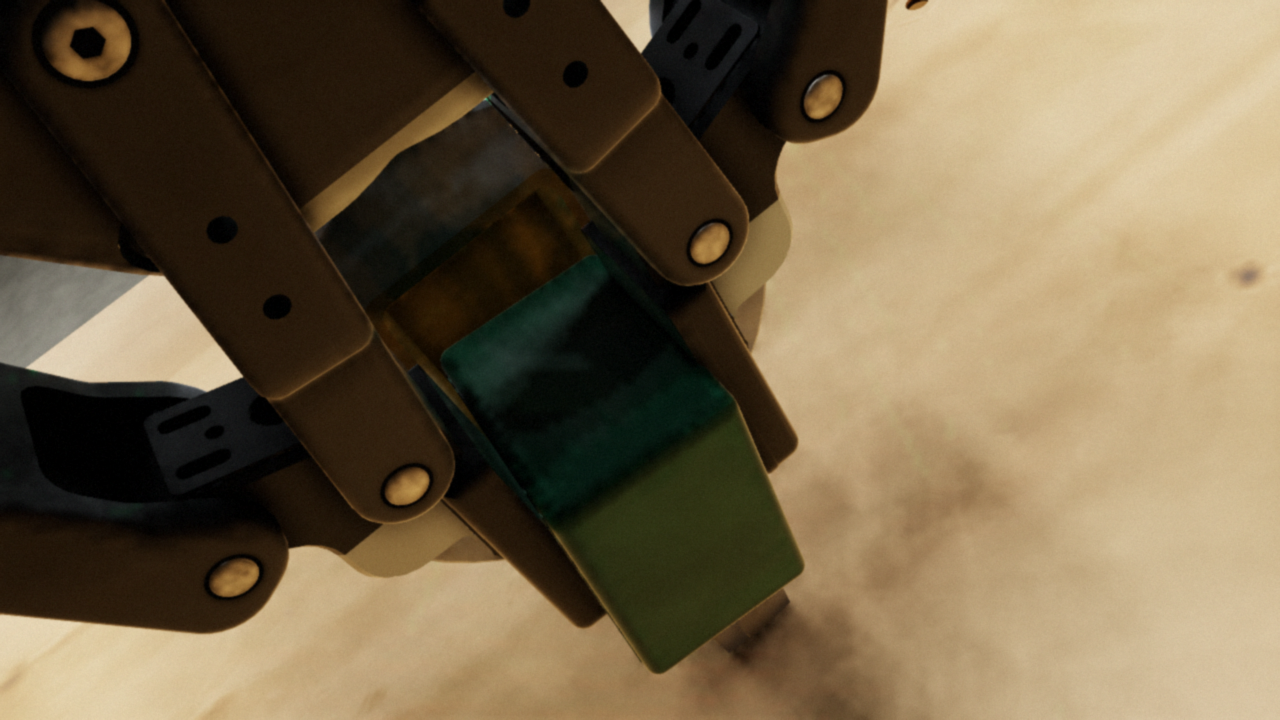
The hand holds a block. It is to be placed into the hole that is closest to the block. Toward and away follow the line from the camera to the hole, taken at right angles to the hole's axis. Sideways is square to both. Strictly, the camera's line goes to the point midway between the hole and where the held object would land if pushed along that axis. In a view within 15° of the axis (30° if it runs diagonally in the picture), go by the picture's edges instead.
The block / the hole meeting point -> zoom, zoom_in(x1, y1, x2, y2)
zoom_in(340, 60, 990, 710)
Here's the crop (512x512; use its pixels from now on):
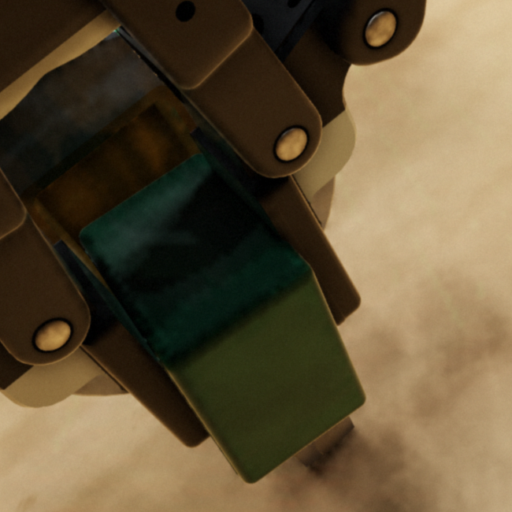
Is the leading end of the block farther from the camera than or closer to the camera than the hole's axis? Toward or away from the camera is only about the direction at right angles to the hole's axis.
Farther
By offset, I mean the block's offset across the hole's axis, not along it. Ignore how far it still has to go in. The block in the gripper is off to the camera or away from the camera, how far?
Away from the camera, 6.0 mm.
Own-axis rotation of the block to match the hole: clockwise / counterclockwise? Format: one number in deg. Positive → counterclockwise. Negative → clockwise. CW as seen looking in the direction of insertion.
6
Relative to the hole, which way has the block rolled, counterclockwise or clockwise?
Clockwise
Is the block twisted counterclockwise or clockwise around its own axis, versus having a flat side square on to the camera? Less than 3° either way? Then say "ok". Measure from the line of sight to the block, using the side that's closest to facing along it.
Clockwise
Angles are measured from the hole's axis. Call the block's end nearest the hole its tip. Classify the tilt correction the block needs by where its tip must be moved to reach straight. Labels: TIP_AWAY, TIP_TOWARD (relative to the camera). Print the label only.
TIP_AWAY
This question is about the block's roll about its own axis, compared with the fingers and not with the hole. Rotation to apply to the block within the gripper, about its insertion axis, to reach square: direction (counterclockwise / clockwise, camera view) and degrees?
counterclockwise, 6°
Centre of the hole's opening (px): (158, 226)
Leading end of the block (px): (178, 258)
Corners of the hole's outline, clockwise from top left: (27, 201), (164, 94), (268, 247), (152, 341)
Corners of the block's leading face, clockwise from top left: (72, 229), (199, 145), (267, 282), (159, 357)
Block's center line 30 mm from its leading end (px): (260, 363)
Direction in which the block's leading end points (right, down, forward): [-0.48, -0.54, 0.69]
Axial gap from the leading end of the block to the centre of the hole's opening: 3.2 mm
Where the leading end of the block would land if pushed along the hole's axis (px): (170, 249)
